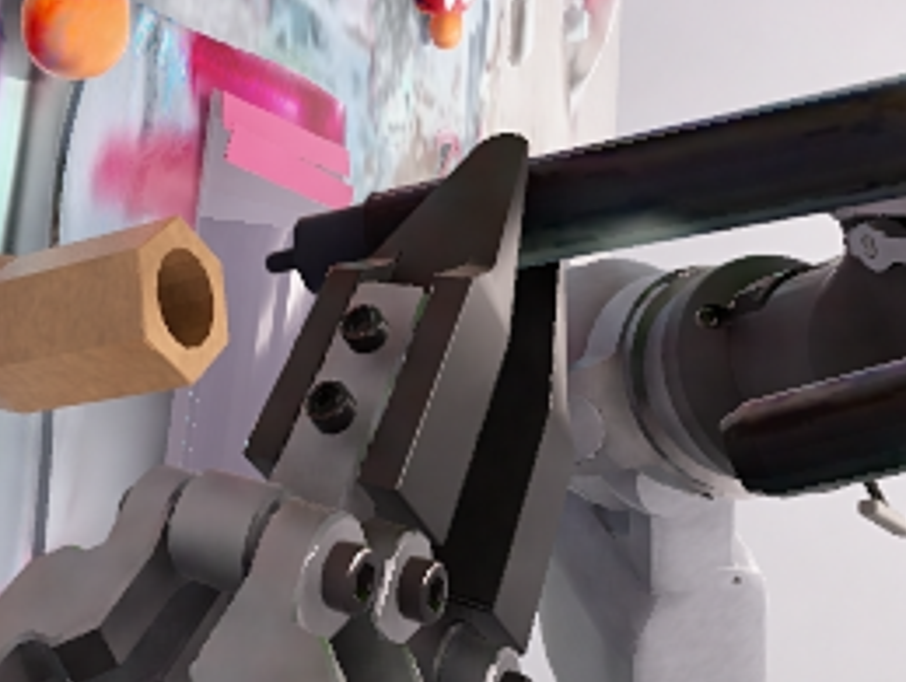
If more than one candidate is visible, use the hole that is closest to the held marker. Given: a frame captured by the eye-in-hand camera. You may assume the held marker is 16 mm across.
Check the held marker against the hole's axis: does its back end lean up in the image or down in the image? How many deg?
1° down

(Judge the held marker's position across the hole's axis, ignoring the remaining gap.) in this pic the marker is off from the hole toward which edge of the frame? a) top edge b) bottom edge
a

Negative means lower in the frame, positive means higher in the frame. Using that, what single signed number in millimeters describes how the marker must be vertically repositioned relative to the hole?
-2.4 mm

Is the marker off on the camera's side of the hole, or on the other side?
the camera's side

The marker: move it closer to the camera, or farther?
Farther
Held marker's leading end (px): (266, 265)
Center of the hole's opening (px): (186, 297)
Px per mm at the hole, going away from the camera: 3.0
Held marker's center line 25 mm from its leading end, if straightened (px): (405, 233)
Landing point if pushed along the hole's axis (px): (151, 290)
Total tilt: 1°
